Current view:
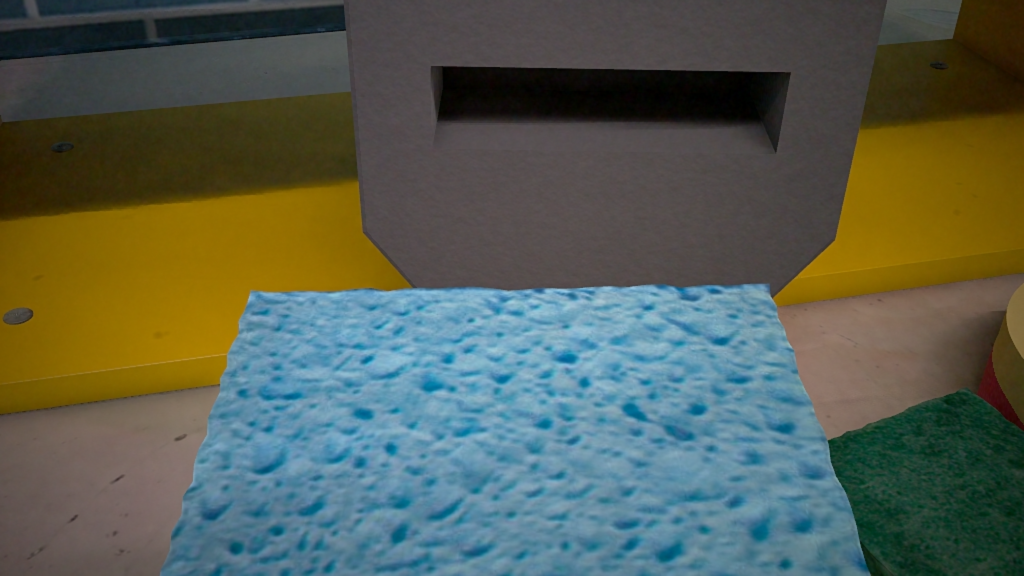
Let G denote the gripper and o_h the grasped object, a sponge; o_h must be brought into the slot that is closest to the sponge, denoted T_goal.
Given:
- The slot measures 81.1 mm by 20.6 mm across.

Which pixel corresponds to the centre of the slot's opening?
(607, 111)
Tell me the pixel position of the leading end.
(509, 321)
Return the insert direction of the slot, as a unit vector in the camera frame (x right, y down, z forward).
[0.02, -0.56, 0.83]
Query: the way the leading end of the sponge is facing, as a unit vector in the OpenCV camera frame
[-0.01, -0.60, 0.80]
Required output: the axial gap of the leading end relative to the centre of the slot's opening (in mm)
95.7 mm
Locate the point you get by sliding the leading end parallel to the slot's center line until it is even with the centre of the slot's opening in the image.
(516, 71)
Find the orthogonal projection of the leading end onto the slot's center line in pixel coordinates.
(644, 373)
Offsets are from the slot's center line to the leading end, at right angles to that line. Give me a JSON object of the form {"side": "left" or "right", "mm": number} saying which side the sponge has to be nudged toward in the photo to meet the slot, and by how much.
{"side": "right", "mm": 19.9}
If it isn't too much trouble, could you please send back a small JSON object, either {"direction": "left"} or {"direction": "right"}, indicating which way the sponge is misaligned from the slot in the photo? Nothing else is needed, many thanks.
{"direction": "left"}
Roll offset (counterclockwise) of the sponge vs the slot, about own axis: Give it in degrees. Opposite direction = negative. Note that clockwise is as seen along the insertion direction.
1
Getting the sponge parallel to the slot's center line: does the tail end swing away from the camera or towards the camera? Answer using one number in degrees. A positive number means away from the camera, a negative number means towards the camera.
-3
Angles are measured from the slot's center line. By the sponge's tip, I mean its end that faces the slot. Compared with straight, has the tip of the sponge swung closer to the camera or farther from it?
closer
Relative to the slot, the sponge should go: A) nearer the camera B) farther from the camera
B
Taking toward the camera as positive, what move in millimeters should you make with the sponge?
-11.3 mm
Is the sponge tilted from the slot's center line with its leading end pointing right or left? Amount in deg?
Left, 1 degree
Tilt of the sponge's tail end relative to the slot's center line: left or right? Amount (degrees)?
Right, 1 degree
